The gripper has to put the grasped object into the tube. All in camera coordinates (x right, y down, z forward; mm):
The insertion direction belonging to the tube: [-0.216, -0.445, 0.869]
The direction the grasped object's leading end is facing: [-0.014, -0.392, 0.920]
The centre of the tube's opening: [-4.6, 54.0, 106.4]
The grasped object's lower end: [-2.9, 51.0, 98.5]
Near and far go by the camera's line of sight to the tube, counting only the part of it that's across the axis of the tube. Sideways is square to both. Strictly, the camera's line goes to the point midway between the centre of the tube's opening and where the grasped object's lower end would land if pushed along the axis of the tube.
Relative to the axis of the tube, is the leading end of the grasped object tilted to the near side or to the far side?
far side
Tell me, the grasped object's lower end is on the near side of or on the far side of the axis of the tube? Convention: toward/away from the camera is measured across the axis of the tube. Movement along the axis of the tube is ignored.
near side
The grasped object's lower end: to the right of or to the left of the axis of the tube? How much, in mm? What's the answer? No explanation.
right, 1.1 mm
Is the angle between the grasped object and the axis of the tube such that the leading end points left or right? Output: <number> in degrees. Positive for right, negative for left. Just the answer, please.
11
